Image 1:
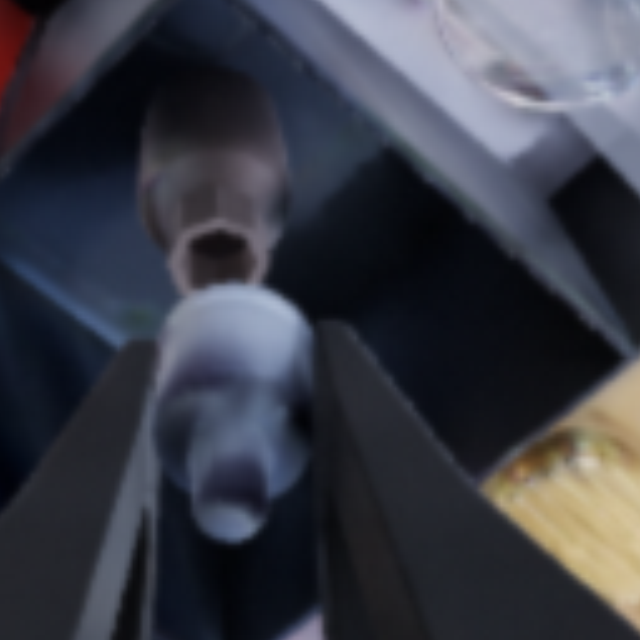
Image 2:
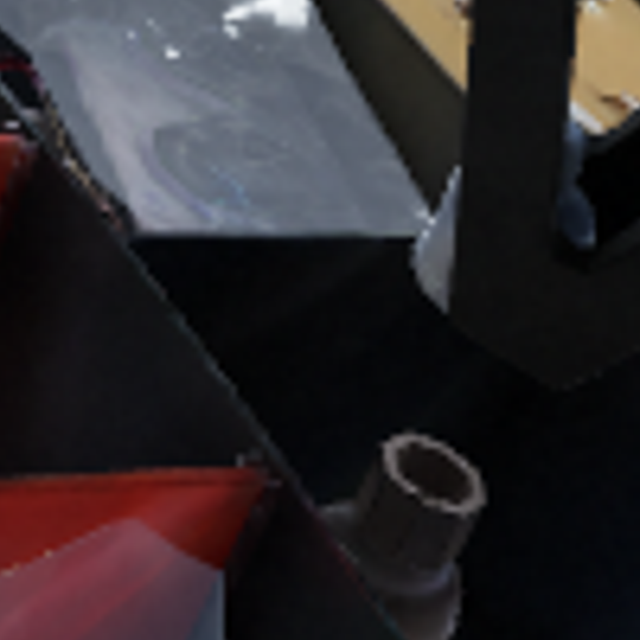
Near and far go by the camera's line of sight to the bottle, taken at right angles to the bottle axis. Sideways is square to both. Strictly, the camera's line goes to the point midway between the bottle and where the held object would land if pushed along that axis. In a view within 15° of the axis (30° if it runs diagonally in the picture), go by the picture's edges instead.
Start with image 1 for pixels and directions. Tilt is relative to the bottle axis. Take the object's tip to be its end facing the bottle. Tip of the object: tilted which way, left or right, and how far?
3.6° to the right

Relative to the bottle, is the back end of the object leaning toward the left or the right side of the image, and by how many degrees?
Toward the left side, 3.6 degrees

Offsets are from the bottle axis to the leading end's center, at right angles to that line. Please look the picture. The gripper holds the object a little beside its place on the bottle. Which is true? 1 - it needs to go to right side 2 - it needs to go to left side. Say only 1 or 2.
2

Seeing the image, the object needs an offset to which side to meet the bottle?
The left

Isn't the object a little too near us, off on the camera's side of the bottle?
Yes

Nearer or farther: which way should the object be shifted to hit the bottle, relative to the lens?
Farther

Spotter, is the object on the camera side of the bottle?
Yes
